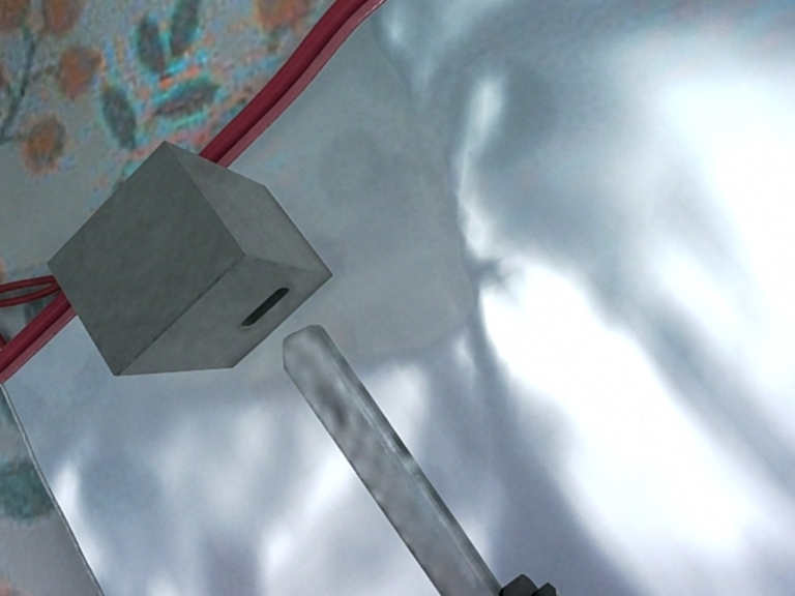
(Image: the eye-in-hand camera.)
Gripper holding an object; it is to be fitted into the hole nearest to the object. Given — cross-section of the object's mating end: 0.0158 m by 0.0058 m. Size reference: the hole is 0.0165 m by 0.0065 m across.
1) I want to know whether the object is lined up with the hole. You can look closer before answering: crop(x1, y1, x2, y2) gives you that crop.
crop(170, 240, 430, 500)
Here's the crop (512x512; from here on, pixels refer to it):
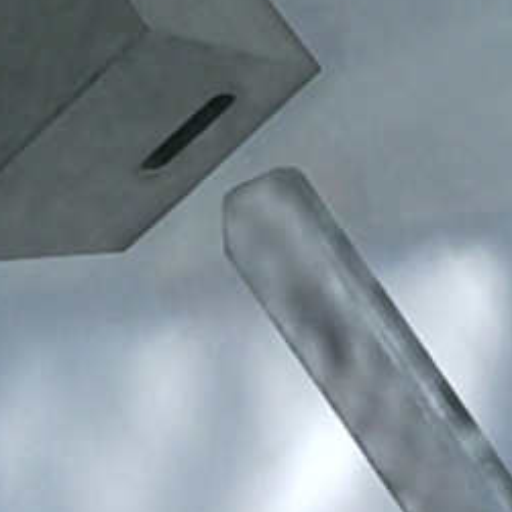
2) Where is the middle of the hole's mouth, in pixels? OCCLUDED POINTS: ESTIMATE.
(188, 132)
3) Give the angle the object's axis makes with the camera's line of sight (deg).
74°
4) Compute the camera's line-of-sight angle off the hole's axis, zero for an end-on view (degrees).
69°
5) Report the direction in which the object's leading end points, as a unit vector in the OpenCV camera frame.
[-0.59, -0.78, 0.23]
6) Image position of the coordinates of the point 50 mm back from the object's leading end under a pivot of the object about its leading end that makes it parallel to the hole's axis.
(454, 485)
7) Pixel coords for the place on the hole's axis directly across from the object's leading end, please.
(227, 187)
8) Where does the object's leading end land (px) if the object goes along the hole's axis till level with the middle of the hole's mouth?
(202, 128)
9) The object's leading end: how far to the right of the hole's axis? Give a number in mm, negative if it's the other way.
2
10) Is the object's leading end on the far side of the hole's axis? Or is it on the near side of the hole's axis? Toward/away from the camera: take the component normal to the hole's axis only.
Far side
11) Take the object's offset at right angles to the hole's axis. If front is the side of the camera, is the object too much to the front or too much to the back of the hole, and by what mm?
Too much to the back, 2 mm.
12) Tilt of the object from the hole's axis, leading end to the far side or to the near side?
Near side
